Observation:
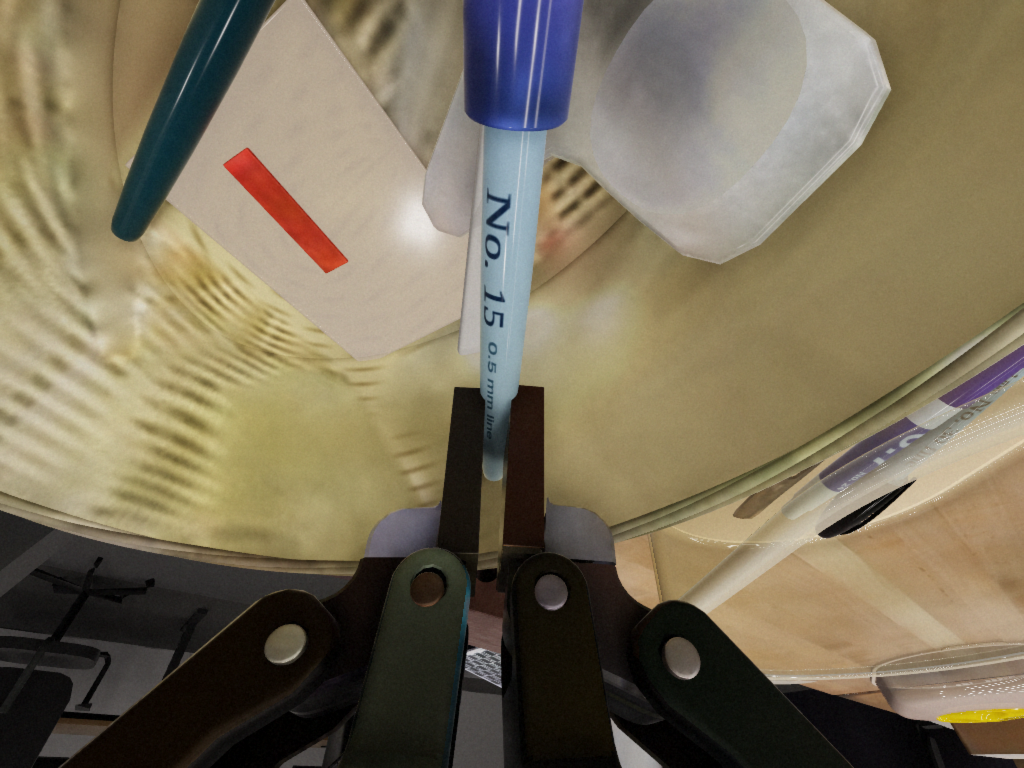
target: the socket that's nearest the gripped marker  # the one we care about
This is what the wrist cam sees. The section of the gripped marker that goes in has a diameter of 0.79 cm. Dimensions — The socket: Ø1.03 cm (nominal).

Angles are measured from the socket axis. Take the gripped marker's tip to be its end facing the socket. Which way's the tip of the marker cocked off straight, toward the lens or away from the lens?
Toward
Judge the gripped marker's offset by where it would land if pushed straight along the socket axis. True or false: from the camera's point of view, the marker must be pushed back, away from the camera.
True
